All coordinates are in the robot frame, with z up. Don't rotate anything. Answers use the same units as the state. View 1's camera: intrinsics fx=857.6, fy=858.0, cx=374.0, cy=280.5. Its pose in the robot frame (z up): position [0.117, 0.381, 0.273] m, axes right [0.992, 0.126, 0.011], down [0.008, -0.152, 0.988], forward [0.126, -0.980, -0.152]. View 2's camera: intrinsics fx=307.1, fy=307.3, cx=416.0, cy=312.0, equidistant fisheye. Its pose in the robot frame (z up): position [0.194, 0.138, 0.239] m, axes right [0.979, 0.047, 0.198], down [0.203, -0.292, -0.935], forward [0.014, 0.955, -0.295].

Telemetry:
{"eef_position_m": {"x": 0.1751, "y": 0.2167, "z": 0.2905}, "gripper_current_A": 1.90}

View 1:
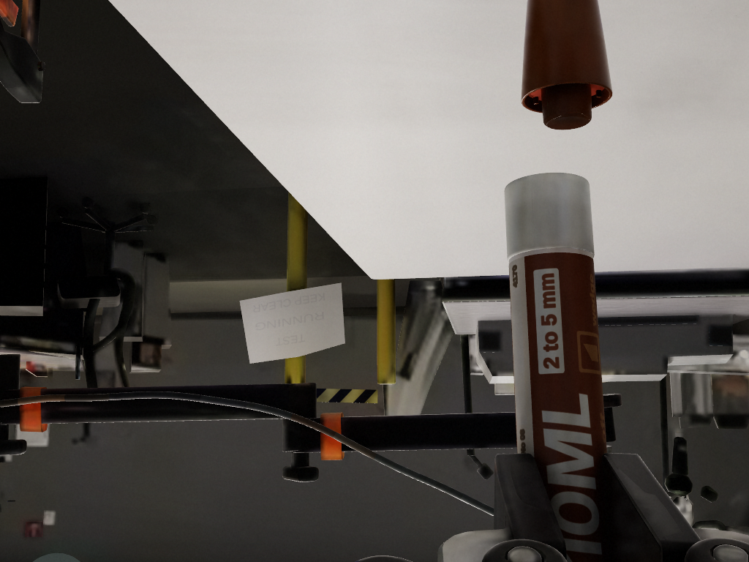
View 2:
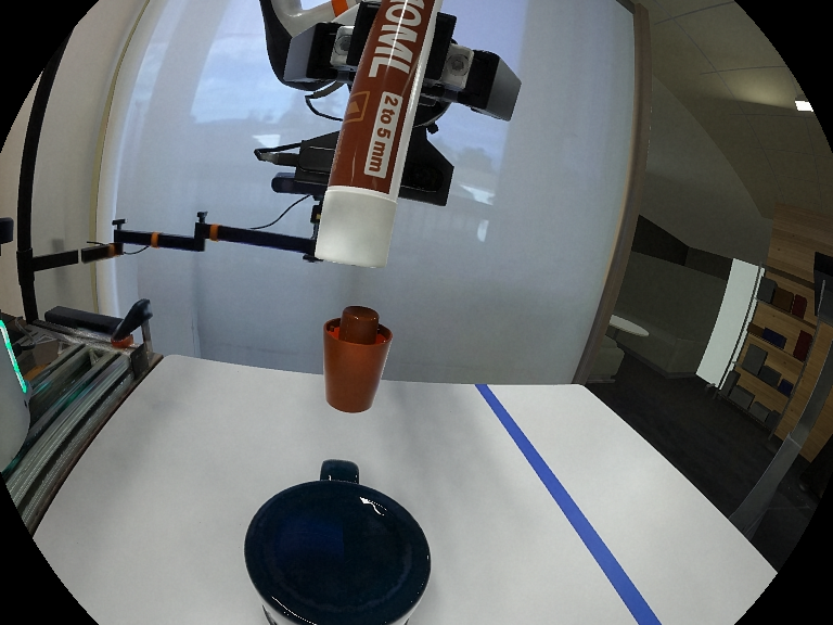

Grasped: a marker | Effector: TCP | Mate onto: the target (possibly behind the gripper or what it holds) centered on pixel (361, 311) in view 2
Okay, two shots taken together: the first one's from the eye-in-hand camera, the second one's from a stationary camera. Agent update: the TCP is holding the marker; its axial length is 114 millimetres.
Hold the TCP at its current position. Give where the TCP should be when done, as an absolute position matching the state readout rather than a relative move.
{"x": 0.1751, "y": 0.2167, "z": 0.2905}
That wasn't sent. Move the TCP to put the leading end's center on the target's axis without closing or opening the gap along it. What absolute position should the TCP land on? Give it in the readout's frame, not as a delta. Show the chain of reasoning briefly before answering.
Now at {"x": 0.1751, "y": 0.2167, "z": 0.2905}
Move by {"x": 0.0041, "y": 0.0033, "z": 0.0000}
x: 0.1751 + 0.0041 = 0.1792
y: 0.2167 + 0.0033 = 0.2200
z: 0.2905 + 0.0000 = 0.2905
Answer: {"x": 0.1792, "y": 0.2200, "z": 0.2905}
